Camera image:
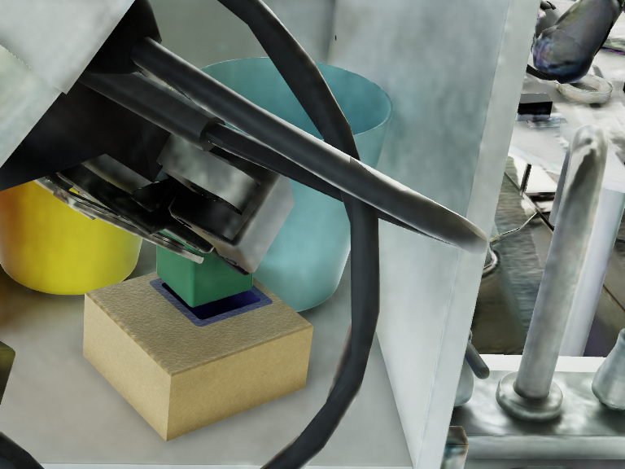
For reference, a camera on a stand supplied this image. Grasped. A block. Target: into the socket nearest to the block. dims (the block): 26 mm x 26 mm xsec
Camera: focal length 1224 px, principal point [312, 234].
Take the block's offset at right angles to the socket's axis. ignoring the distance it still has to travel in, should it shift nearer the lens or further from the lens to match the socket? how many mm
nearer the lens, 2 mm

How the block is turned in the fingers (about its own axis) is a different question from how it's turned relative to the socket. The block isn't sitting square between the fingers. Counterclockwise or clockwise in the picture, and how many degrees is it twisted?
Clockwise, 17.5°

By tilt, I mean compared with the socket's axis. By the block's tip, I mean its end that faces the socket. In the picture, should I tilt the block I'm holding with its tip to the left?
Yes

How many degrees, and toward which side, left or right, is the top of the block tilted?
2.8 degrees, left

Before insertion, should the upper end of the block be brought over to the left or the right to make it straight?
right

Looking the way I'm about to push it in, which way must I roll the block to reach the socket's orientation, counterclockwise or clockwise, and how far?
Counterclockwise, 3.3°.

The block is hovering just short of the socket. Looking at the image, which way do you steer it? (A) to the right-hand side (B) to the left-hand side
A
